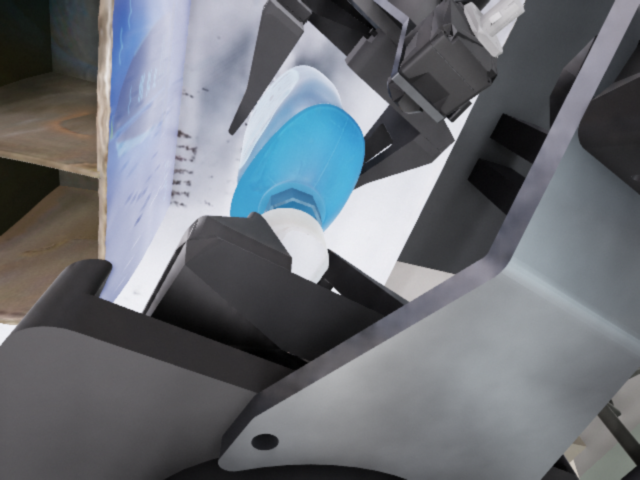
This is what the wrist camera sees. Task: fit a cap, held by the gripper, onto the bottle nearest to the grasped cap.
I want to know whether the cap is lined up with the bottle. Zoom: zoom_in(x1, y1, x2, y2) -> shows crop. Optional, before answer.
zoom_in(180, 120, 340, 280)
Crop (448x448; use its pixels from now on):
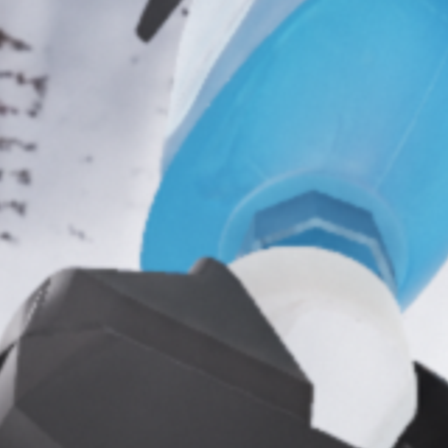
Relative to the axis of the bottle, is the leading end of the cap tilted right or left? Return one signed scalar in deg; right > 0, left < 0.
1
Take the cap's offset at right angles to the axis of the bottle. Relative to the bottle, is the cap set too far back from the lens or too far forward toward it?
Too far forward toward the lens, 2.8 mm.
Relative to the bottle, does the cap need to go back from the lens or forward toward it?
Back from the lens, 2.8 mm.
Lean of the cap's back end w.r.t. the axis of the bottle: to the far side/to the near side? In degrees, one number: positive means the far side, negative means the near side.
0
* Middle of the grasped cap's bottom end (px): [295, 345]
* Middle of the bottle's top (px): [315, 294]
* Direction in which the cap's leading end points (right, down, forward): [-0.09, -0.50, 0.86]
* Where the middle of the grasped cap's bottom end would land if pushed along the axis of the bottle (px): [292, 280]
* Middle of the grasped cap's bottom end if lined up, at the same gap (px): [321, 360]
